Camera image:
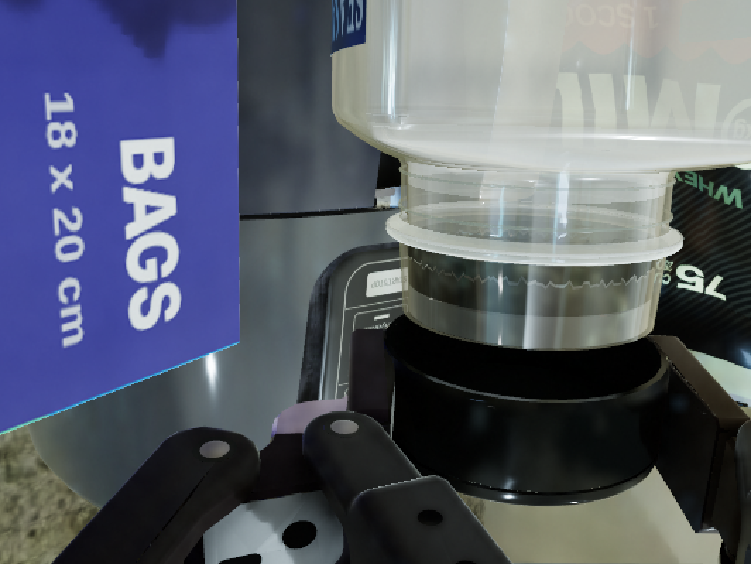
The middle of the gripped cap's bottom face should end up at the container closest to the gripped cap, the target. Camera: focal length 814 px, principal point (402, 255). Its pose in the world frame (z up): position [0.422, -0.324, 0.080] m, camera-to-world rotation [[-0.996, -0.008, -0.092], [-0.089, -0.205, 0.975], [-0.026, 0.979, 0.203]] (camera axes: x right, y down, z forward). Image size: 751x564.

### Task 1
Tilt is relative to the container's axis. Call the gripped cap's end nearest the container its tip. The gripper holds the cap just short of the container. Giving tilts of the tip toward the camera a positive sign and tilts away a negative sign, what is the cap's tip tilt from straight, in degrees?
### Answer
+3.3°
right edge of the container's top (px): (654, 320)

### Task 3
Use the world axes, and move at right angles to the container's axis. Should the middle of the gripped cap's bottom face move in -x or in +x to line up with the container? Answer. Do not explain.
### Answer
-x
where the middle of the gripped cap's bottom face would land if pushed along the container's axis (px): (524, 316)
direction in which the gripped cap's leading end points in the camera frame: [0.04, -0.96, -0.26]

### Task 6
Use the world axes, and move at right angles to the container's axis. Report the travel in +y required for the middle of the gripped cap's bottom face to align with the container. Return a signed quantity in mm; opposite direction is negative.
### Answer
3.8
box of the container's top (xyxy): [402, 282, 654, 350]
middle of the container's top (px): (525, 311)

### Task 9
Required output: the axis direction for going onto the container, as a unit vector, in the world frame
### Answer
[0.00, 0.00, -1.00]

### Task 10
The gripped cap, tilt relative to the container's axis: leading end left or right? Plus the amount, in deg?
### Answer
right, 1.3°

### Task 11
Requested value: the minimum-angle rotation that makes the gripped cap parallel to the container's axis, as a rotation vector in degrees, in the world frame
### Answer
[4, 0, 0]
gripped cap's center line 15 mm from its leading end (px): (516, 412)

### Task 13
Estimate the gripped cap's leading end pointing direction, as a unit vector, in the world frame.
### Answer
[-0.01, -0.06, -1.00]

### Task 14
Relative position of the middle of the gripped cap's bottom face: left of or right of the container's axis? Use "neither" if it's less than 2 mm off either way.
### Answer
neither

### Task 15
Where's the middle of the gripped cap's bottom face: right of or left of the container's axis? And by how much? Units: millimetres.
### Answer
left, 0.2 mm

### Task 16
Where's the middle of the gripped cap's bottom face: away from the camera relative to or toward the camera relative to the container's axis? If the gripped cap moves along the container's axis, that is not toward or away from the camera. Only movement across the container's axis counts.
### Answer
toward

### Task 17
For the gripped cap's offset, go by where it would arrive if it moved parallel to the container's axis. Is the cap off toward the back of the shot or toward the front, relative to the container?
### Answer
Toward the front
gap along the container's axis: 5.1 mm
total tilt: 3.6°
